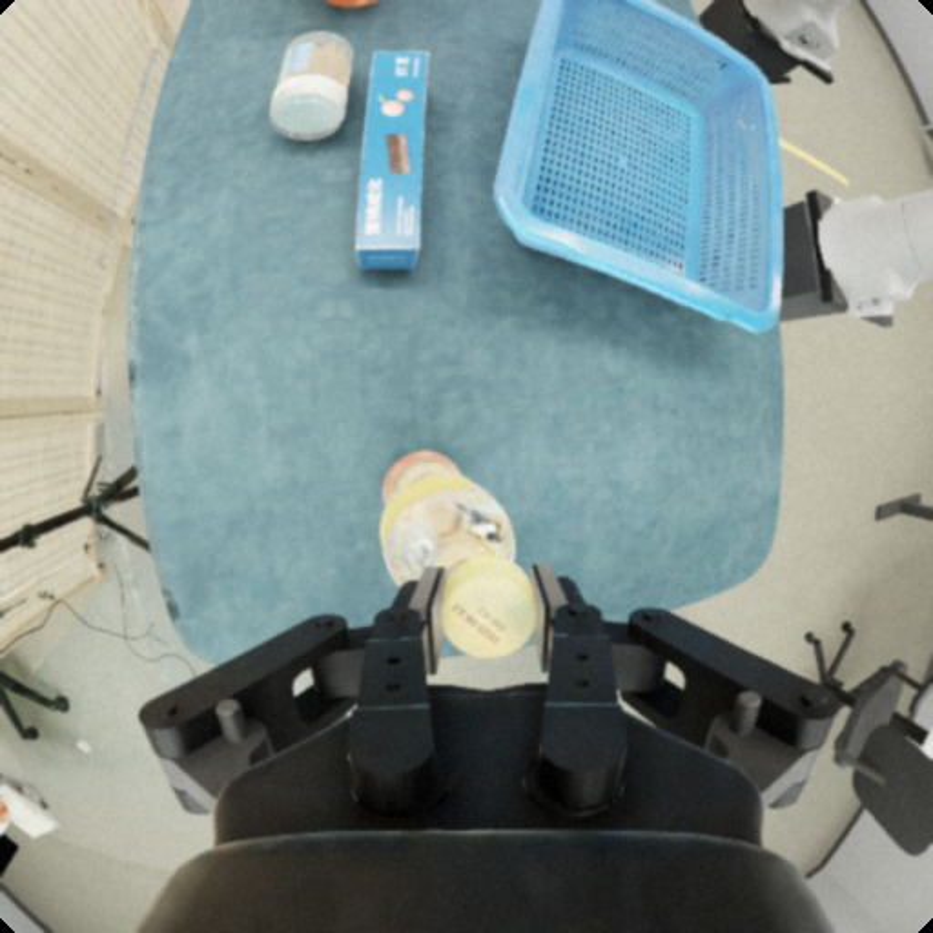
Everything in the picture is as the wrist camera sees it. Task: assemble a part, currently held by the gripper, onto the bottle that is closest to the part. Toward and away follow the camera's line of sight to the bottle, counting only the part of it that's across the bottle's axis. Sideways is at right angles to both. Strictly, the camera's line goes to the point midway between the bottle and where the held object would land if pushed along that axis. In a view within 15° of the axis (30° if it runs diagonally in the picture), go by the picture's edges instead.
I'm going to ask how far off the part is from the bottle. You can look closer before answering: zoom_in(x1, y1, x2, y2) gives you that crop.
zoom_in(360, 470, 560, 670)
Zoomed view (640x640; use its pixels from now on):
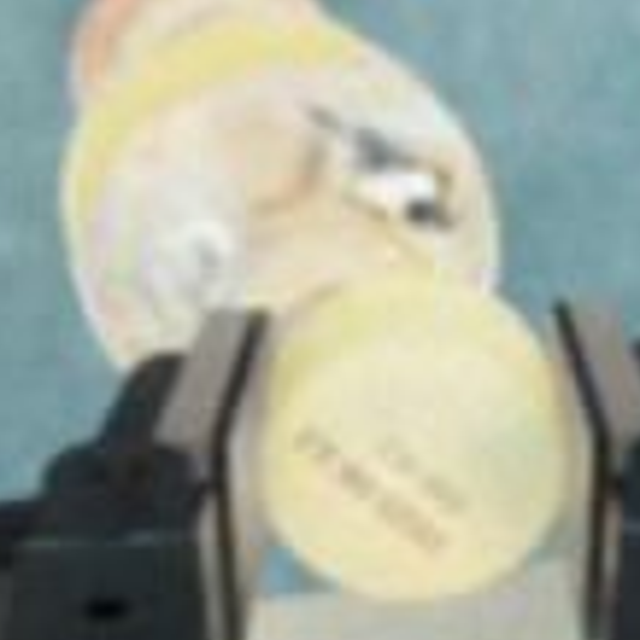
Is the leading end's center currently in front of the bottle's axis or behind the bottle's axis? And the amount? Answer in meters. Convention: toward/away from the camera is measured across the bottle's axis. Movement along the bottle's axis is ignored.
In front, 0.0033 m
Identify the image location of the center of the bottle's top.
[341, 365]
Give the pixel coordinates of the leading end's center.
[411, 406]
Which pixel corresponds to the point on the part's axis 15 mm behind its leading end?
[411, 470]
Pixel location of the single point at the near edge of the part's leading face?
[353, 284]
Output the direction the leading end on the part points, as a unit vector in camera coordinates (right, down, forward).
[0.04, -0.15, 0.99]
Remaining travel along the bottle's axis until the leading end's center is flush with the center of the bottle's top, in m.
0.0250 m
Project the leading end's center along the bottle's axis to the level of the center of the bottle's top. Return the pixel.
[366, 325]
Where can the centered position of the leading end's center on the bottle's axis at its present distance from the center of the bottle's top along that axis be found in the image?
[381, 451]
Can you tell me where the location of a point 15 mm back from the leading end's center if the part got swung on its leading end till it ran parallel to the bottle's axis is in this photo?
[444, 467]
